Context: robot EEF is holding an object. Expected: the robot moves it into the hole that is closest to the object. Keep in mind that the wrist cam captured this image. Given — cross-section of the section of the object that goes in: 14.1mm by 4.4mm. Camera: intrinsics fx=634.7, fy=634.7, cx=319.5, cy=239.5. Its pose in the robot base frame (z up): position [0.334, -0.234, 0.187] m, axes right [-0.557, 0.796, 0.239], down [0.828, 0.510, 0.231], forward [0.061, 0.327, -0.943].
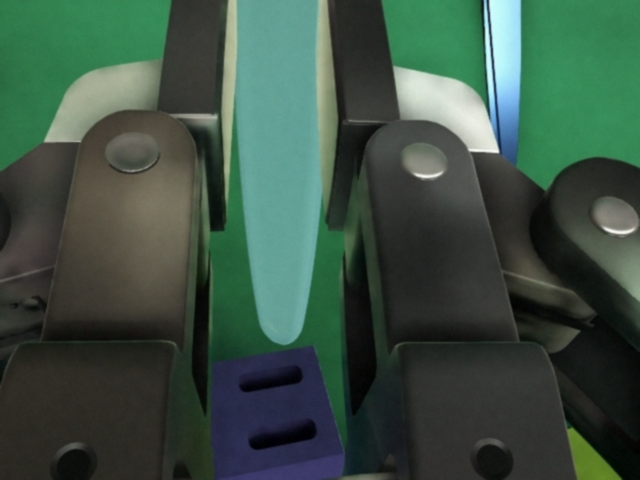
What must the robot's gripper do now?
Tilt the object's rear end 11 degrees nearer to the camera, pivoting on its leading end. Twist it 37 degrees anticlockwise, as seen from its rear end. Move the object 2 mm to the left. Then slide it straight in.
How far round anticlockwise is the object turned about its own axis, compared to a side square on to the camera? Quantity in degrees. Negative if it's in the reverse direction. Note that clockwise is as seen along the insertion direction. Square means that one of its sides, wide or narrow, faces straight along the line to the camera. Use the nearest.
-26
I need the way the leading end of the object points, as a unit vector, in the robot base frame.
[0.75, 0.57, -0.33]
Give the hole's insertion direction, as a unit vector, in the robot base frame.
[0.66, 0.56, -0.50]
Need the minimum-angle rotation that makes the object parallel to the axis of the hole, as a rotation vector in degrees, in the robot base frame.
[-6, 9, 2]
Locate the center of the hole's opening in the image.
(270, 378)
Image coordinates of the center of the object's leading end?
(280, 341)
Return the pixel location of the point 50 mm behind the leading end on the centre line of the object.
(281, 123)
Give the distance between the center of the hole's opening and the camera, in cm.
14.9 cm
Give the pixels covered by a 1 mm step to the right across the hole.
4.4
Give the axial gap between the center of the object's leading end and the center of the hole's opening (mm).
13 mm
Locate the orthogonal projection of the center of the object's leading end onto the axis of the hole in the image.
(269, 342)
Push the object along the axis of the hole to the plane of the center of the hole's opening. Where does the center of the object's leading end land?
(280, 377)
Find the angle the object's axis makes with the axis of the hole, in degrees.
11 degrees
